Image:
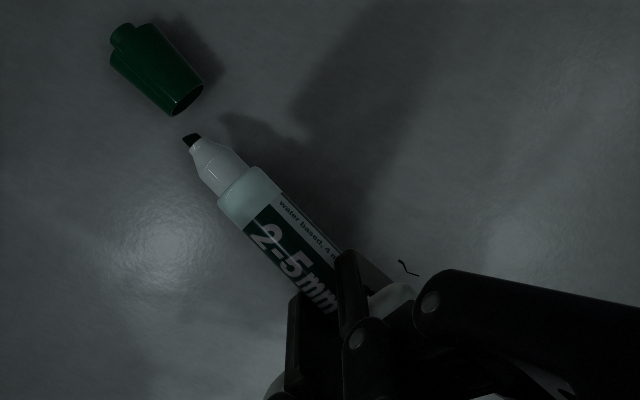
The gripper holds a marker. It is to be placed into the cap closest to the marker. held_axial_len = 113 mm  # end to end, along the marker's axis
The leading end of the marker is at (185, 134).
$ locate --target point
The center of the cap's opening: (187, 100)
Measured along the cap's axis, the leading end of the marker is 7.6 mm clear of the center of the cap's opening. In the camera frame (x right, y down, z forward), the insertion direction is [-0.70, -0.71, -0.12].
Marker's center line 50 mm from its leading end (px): (298, 250)
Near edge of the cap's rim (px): (184, 96)
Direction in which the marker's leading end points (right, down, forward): [-0.70, -0.72, -0.04]
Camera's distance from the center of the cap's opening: 15.5 cm
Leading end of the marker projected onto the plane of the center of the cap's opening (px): (166, 116)
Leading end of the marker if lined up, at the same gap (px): (205, 117)
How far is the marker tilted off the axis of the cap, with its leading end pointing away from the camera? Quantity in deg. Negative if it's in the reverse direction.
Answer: 5
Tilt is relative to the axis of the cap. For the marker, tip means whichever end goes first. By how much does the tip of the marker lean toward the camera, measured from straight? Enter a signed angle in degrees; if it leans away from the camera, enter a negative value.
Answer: -5°
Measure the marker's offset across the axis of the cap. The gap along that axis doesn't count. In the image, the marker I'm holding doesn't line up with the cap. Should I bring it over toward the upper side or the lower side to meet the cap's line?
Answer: upper
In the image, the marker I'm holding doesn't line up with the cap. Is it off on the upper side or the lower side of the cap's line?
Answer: lower
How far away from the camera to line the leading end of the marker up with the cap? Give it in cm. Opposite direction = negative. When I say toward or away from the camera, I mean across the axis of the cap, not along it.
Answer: 0.33
